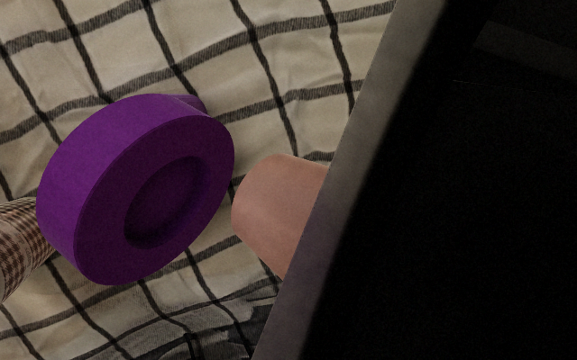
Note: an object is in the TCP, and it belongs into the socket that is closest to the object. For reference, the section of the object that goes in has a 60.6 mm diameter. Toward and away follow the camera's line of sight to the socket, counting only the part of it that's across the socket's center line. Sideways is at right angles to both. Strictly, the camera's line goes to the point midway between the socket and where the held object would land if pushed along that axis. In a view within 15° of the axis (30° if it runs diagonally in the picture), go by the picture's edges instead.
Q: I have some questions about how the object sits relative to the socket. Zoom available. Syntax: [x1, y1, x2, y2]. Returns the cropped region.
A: [60, 30, 390, 360]
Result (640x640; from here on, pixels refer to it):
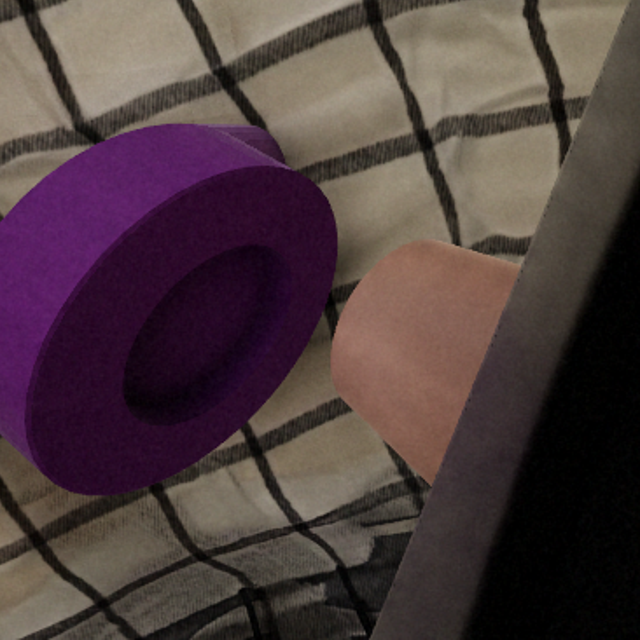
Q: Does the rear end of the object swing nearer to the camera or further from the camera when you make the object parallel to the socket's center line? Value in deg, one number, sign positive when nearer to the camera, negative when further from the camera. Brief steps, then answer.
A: If it were straight, the object would be seen about 70° from end-on
It's seen about 53° from end-on
Its rear end leans 70 - 53 = 17° nearer to the camera, so its leading end points further from the camera
Answer: -17
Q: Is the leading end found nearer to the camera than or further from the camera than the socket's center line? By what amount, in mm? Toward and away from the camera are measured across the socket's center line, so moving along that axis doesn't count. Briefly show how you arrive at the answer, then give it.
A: Leading end at x=400, y=324, socket at x=218, y=336
Gap along the axis ≈ 41.0 mm
Pushed straight in, it lands at x=303, y=264
Its miss has a component of 26.9 px further from the camera
Scale that way ≈ 1.68 px/mm
Offset = 26.9 / 1.68 = 16.0 mm
Answer: further, 16.0 mm
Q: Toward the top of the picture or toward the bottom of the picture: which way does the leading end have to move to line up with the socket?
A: down
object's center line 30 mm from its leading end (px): x=473, y=366
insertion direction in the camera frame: [-0.82, -0.48, 0.31]
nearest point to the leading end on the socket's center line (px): x=320, y=409
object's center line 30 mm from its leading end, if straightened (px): x=480, y=374
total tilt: 17°
